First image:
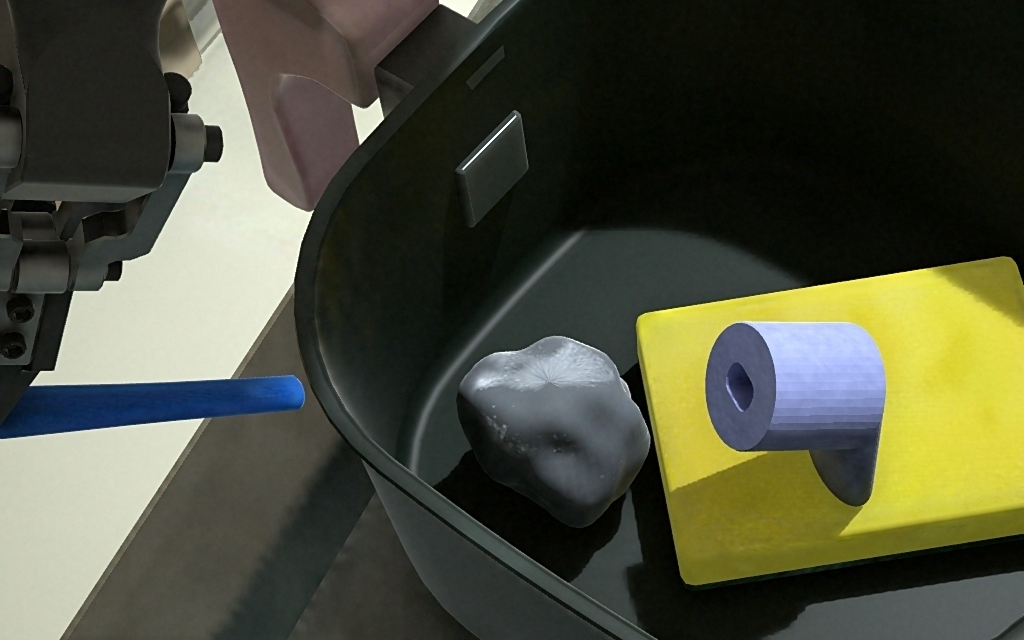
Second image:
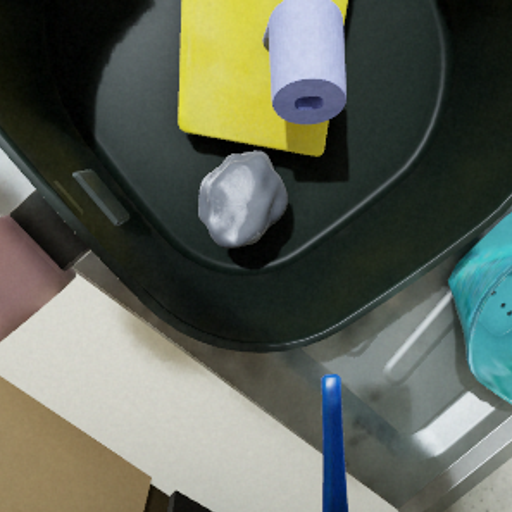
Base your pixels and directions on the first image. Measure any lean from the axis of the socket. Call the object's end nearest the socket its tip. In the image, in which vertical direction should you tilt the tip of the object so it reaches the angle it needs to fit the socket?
Down
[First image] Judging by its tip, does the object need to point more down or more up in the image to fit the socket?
down
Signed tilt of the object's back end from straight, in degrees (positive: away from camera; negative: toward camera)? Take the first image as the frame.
+4°
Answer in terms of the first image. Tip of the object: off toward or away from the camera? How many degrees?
Toward, 4°
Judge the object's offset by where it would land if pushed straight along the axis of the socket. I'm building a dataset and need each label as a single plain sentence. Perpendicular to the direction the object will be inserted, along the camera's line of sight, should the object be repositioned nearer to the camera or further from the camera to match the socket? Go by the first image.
It should be repositioned further from the camera.
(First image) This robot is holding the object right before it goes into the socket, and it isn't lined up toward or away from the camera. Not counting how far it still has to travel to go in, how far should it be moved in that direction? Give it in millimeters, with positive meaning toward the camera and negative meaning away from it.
-5.6 mm
